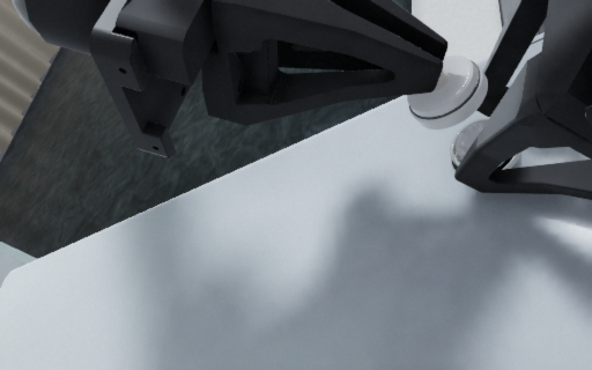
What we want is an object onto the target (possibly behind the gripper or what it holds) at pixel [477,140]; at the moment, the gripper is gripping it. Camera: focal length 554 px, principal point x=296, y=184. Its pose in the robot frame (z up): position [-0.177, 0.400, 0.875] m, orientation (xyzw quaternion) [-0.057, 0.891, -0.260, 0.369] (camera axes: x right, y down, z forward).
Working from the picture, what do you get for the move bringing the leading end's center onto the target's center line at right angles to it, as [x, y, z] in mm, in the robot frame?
[0.8, 1.8, 0.0]

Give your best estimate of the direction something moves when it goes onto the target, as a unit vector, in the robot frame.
[0.00, 0.00, -1.00]

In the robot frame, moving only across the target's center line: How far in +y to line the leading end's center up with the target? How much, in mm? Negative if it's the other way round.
1.8

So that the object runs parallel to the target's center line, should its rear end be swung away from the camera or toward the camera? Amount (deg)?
1° toward
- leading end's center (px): x=450, y=98
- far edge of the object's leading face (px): x=435, y=79
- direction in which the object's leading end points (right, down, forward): [0.61, 0.53, 0.59]
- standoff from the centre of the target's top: 25.9 mm
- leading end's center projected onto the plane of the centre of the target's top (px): x=479, y=136
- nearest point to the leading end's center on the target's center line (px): x=447, y=102
